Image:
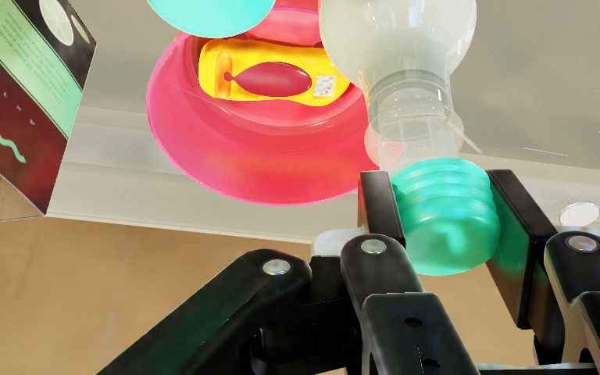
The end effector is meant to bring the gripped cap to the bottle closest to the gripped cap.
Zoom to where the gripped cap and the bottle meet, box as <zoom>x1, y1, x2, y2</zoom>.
<zoom>330, 70, 540, 280</zoom>
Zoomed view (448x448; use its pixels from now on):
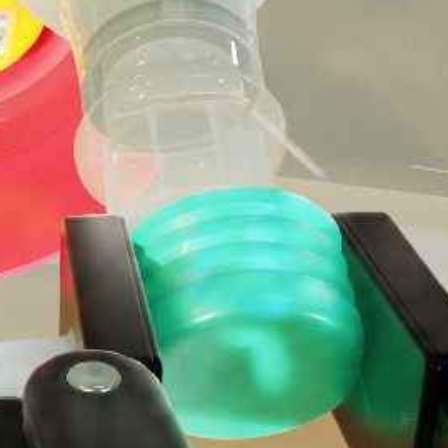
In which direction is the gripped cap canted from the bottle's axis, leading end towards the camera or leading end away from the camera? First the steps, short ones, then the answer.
Leading end at [226, 257]
10 mm back along its center line: [238, 329]
If it were straight, that would be at [238, 326]
The difference has a component of 2.3 px away from the camera
At about 5.61 px/mm, that's 2.3 / 5.61 = 0.4 mm
Its back end leans asin(0.4 / 10) = 2° that way, so its leading end points towards the camera
Answer: towards
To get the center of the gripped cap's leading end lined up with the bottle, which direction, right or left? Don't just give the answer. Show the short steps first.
Leading end at [226, 257], bottle at [193, 244]
Gap along the axis ≈ 2.3 mm
Pushed straight on, it lands at [224, 242]
Its miss has a component of 30.3 px right
Scale that way ≈ 8.86 px/mm
Offset = 30.3 / 8.86 = 3.4 mm
Answer: left
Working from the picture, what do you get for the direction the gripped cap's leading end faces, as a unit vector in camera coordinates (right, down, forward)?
[-0.01, -0.78, 0.63]
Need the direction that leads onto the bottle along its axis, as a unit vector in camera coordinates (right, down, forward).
[0.01, -0.75, 0.66]
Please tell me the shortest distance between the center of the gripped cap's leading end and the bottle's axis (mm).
3.4 mm
